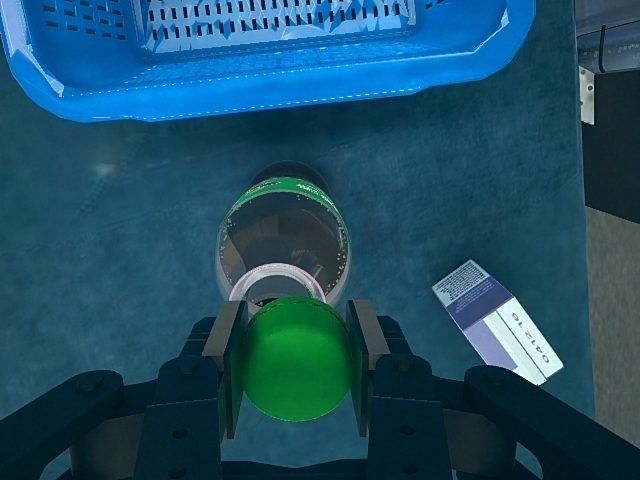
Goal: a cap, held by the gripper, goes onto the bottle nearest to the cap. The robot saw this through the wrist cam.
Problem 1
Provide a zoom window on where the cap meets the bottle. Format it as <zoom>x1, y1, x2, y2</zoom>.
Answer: <zoom>140, 240, 380, 480</zoom>
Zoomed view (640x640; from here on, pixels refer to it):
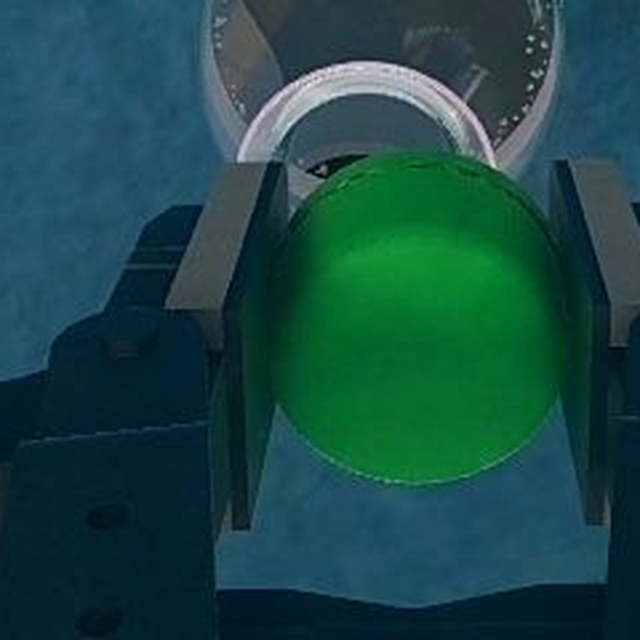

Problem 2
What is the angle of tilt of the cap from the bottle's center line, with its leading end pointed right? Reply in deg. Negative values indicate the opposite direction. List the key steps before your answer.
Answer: Leading end at [418, 275]
10 mm back along its center line: [418, 327]
If it were straight, that would be at [417, 318]
The difference has a component of 1.3 px right
At about 9.85 px/mm, that's 1.3 / 9.85 = 0.1 mm
Its rear end leans asin(0.1 / 10) = 1° that way, so its leading end points left
So: -1

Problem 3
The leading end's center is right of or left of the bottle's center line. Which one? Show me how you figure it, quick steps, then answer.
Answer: Leading end at [418, 275], bottle at [360, 243]
Gap along the axis ≈ 8.5 mm
Pushed straight on, it lands at [418, 242]
Its miss has a component of 57.5 px right
Scale that way ≈ 8.77 px/mm
Offset = 57.5 / 8.77 = 6.6 mm
So: Right

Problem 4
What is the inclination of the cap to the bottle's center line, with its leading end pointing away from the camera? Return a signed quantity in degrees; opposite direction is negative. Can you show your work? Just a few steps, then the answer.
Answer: If it were straight, the cap would be seen about 25° from end-on
It's seen about 31° from end-on
Its rear end leans 31 - 25 = 6° farther from the camera, so its leading end points closer to the camera
So: -6
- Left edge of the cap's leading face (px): [276, 269]
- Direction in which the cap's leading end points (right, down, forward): [-0.05, -0.34, 0.94]
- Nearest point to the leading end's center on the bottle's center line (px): [357, 276]
